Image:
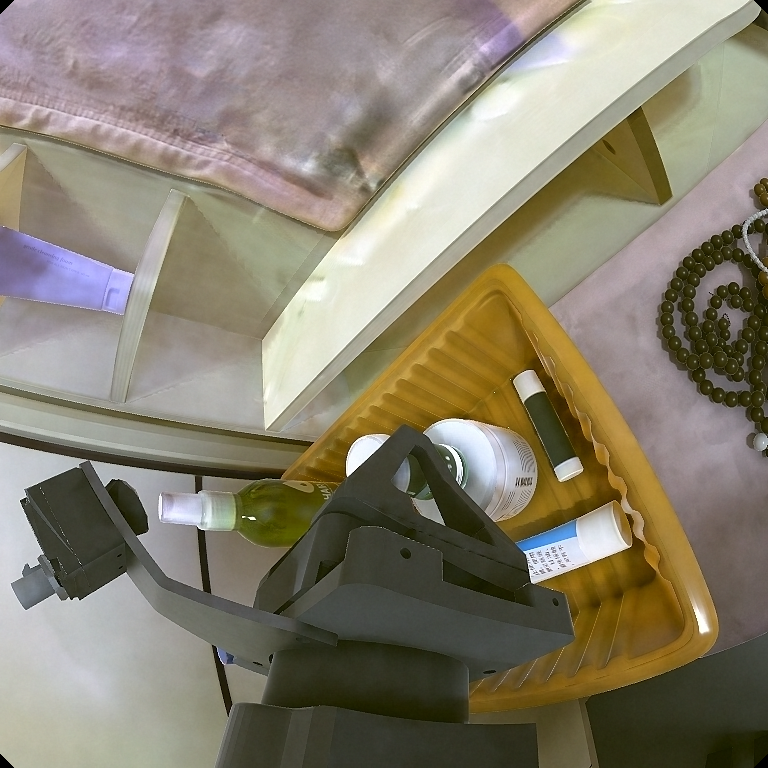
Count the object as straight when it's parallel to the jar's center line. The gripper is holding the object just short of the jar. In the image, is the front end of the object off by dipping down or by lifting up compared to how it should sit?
up

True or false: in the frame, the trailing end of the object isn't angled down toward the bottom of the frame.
False

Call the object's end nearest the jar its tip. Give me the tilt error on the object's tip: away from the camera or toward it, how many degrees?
Away from the camera, 2.6°

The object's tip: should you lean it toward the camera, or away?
toward

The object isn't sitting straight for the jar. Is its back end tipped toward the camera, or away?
Toward

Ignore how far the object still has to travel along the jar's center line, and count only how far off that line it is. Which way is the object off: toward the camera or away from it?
Toward the camera, 1.6 mm.

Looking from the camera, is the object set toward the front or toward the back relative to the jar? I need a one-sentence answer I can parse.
It is set toward the front.
